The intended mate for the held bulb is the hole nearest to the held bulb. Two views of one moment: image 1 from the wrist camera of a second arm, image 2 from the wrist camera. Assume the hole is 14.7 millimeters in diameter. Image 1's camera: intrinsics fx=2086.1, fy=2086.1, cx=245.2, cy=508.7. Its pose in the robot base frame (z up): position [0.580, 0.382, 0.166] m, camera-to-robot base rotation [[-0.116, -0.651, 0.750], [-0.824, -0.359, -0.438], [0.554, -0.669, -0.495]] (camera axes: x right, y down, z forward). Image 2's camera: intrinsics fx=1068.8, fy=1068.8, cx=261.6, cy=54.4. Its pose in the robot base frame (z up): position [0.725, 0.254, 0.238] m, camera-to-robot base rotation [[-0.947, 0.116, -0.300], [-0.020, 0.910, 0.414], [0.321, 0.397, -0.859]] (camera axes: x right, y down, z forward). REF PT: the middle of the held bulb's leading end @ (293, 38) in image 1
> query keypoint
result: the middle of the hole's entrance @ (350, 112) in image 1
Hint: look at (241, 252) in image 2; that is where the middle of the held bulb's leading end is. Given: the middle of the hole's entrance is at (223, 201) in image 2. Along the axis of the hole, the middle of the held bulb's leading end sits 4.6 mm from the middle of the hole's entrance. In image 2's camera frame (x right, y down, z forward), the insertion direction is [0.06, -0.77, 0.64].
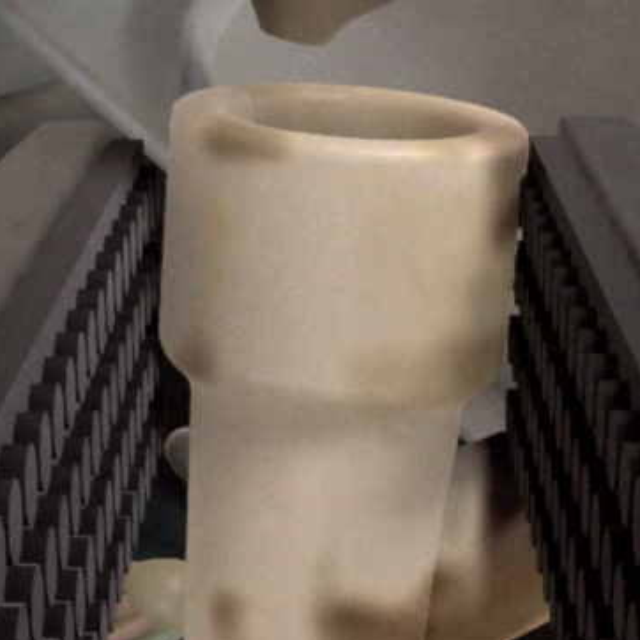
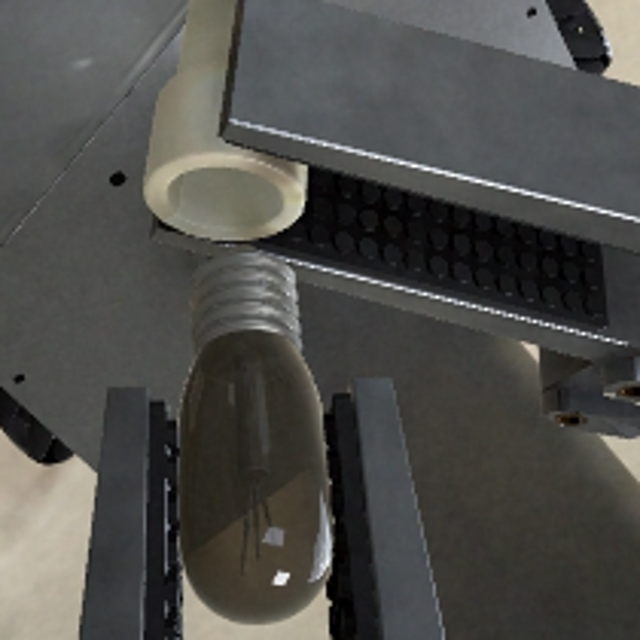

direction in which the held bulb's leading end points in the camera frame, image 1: [-0.22, 0.89, 0.41]
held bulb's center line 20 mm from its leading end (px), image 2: (249, 389)
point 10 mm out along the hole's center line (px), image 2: (217, 269)
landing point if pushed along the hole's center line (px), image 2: (244, 222)
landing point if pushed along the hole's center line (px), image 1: (287, 119)
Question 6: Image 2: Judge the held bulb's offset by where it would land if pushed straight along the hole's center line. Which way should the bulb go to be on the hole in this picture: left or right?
left
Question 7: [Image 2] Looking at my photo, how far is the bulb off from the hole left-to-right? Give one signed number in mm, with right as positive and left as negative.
+3 mm
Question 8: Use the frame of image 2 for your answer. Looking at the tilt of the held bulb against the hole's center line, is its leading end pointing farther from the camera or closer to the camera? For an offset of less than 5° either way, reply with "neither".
farther
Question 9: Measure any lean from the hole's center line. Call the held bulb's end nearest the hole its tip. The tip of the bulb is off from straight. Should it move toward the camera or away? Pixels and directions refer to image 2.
toward
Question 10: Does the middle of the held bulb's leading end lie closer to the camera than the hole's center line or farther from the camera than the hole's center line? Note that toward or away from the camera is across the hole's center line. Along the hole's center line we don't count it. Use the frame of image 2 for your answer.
farther
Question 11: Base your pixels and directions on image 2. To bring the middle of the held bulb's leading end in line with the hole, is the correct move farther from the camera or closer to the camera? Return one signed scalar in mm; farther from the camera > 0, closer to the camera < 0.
-5
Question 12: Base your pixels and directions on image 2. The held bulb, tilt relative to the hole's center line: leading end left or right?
left
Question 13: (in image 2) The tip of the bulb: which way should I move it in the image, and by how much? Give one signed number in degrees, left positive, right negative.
-6°
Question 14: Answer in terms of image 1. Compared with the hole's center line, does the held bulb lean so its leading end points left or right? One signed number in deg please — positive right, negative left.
-9
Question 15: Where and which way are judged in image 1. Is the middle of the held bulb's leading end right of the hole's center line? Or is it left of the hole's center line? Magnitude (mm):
4 mm left
